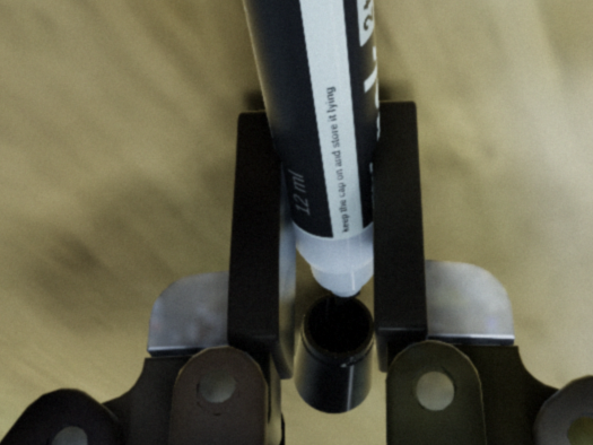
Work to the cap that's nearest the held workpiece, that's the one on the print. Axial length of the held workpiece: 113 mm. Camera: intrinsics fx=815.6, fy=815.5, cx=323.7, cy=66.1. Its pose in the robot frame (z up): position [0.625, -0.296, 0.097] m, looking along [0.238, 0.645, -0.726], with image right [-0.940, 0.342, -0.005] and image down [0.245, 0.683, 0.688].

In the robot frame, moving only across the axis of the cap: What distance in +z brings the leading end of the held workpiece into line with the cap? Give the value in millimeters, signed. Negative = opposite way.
-3.1
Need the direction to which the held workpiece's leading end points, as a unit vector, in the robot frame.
[0.26, 0.97, 0.01]
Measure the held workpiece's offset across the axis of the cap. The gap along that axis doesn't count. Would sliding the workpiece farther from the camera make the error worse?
No
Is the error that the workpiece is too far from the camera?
No
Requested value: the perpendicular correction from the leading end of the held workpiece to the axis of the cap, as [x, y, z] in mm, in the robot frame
[0.1, 0.0, -3.1]
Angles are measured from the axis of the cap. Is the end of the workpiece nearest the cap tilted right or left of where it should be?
right
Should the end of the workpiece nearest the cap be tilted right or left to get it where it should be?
left
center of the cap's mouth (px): (338, 324)
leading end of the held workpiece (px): (343, 301)
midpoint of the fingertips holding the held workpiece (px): (330, 136)
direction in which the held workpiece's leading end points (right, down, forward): [0.09, 0.73, 0.68]
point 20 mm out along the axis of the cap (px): (344, 272)
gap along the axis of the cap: 14.5 mm
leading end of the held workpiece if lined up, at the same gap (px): (342, 287)
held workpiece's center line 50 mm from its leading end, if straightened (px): (363, 131)
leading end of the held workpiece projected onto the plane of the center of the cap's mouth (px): (339, 337)
